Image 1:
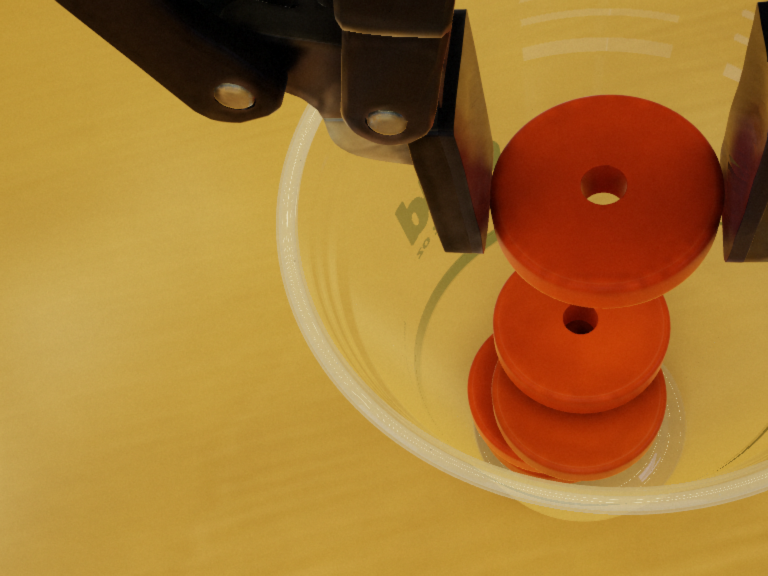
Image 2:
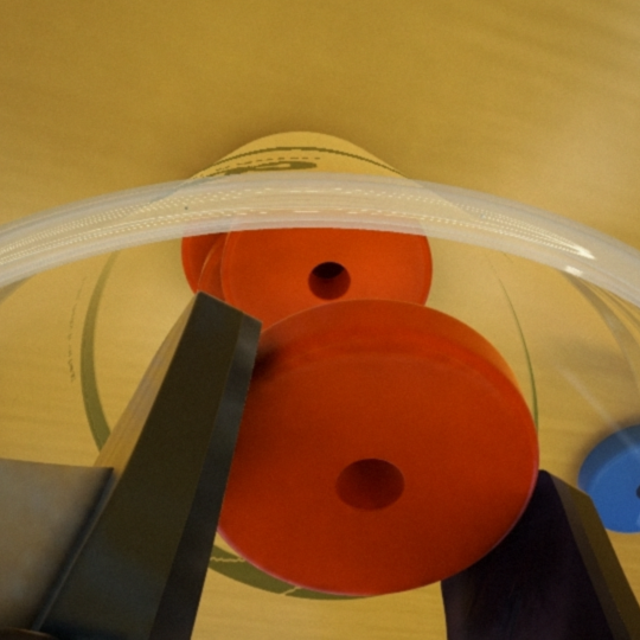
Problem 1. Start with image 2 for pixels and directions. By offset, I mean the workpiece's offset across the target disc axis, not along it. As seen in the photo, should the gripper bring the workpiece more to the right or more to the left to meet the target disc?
It should bring it more to the left.

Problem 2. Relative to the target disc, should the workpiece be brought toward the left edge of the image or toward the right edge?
It should be brought toward the left edge.

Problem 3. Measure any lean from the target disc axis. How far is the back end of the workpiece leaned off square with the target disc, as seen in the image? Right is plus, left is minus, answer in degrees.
-4°

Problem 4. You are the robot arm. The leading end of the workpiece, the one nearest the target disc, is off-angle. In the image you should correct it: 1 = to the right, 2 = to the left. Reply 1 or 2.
2

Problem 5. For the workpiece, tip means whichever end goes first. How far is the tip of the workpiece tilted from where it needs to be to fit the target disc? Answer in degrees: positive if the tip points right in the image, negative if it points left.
+4°
